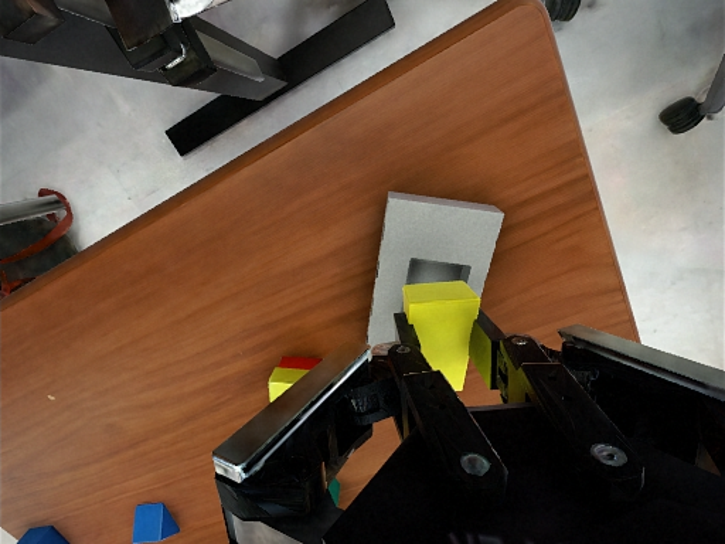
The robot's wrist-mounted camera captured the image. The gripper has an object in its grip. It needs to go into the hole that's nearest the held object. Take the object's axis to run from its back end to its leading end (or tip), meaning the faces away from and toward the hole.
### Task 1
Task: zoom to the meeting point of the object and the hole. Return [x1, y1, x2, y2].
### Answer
[300, 200, 550, 450]
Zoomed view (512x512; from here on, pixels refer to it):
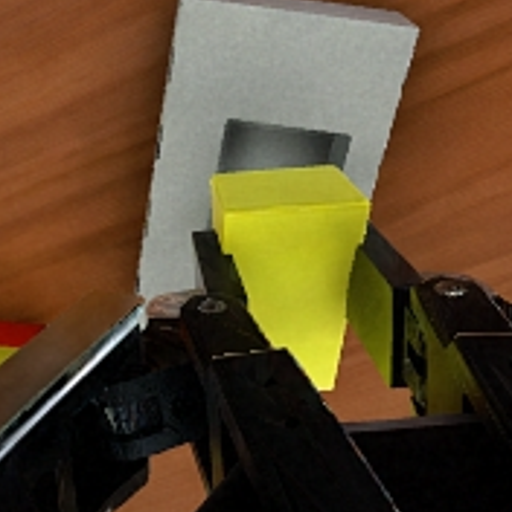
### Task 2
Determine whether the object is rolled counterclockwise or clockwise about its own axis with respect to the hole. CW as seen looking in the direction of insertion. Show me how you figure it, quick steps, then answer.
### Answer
Across its leading end, its midline runs from (215, 286) to (335, 278)
Matched to the hole, that would run from (215, 275) to (333, 289)
So it's rolled about 11° counterclockwise
So: counterclockwise
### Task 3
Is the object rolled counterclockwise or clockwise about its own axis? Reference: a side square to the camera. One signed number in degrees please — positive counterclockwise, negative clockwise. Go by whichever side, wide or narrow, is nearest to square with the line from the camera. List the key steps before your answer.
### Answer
Across its leading end, its midline runs from (215, 286) to (335, 278)
Square to the camera, that would run from (219, 305) to (331, 259)
So it's rolled about 20° clockwise
So: -20
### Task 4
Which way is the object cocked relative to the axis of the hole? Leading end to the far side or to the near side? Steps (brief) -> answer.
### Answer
If it were straight, the object would be seen about 34° from end-on
It's seen about 28° from end-on
Its back end leans 34 - 28 = 6° to the near side, so its leading end points to the far side
So: far side
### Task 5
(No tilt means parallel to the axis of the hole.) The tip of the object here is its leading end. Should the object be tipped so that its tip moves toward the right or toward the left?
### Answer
Its tip should move toward the right.
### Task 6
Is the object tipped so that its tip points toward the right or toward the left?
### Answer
Its tip points toward the left.
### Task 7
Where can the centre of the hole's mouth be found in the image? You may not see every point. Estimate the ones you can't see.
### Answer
(266, 230)
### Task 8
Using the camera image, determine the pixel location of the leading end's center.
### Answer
(275, 282)
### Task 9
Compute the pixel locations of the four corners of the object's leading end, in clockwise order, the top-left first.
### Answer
(209, 172), (335, 163), (335, 384), (220, 391)
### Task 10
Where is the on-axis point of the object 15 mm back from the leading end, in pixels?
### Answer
(288, 312)
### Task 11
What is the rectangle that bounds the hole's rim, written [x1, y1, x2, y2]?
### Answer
[189, 117, 352, 330]
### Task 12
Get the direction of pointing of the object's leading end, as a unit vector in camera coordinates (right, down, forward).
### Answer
[0.00, -0.26, 0.96]
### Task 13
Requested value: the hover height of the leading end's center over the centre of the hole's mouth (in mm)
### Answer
25.6
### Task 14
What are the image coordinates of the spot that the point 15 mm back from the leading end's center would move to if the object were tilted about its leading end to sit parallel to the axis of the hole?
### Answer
(282, 319)
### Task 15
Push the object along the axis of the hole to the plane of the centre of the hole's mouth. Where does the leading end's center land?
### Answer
(264, 231)
